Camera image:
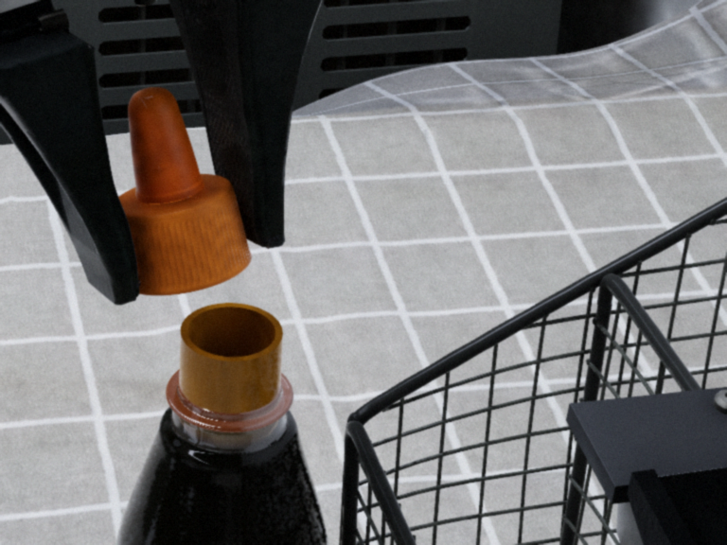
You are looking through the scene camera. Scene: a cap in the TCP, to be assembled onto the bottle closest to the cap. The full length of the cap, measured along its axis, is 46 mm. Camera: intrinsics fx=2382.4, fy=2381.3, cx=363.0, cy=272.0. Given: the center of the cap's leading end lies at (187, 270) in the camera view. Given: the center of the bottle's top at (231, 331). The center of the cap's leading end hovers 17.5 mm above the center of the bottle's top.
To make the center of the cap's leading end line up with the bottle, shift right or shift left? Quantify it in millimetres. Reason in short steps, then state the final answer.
Leading end at (187, 270), bottle at (231, 331)
Gap along the axis ≈ 17.5 mm
Pushed straight on, it lands at (185, 330)
Its miss has a component of 45.9 px left
Scale that way ≈ 4.1 px/mm
Offset = 45.9 / 4.1 = 11.2 mm
Final answer: Right, 11.2 mm

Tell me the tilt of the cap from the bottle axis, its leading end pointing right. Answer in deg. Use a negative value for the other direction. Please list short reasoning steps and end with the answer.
Leading end at (187, 270)
30 mm back along its center line: (162, 153)
If it were straight, that would be at (189, 163)
The difference has a component of 27.6 px left
At about 4.28 px/mm, that's 27.6 / 4.28 = 6.4 mm
Its top leans asin(6.4 / 30) = 12° that way, so its leading end points right
Final answer: 12

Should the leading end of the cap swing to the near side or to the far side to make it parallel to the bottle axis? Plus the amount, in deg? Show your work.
If it were straight, the cap would be seen about 57° from end-on
It's seen about 71° from end-on
Its top leans 71 - 57 = 14° to the far side, so its leading end points to the near side
Final answer: Far side, 14°
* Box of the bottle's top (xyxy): [180, 302, 282, 360]
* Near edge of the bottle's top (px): (231, 361)
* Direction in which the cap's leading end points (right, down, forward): [0.17, 0.92, 0.34]
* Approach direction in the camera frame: [-0.06, 0.84, 0.55]
